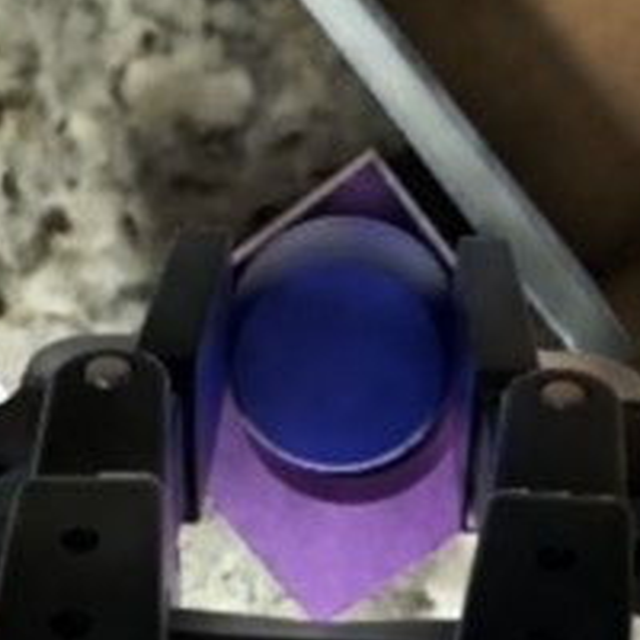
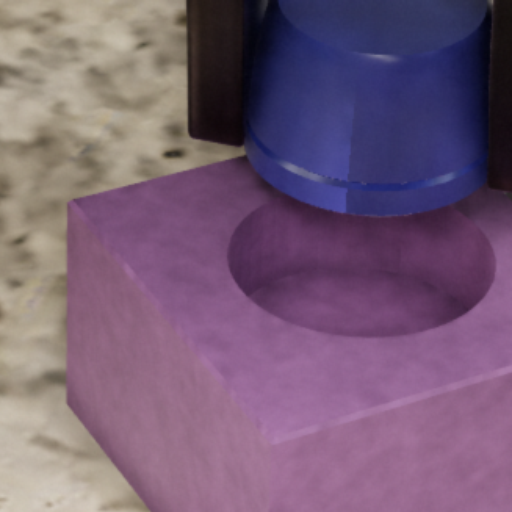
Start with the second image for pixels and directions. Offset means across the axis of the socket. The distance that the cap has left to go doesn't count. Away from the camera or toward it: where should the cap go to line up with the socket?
Toward it
